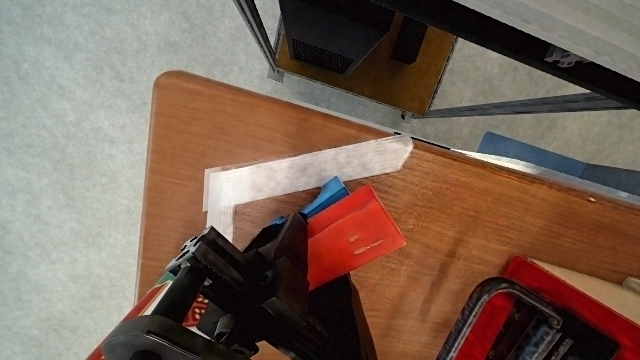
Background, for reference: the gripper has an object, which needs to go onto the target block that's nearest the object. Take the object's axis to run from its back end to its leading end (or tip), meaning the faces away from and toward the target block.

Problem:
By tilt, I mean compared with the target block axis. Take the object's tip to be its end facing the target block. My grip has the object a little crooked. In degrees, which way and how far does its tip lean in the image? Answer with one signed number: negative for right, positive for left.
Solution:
-5°
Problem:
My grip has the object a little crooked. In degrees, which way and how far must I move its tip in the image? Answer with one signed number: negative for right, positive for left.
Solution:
5°
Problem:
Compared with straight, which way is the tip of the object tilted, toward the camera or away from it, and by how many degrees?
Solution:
Toward the camera, 10°
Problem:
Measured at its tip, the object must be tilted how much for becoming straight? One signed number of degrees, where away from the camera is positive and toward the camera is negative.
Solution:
+10°
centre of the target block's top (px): (316, 235)
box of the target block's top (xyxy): [258, 185, 373, 281]
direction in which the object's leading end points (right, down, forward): [0.00, -0.42, 0.91]
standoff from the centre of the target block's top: 9.8 mm
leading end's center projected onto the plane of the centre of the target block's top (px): (308, 236)
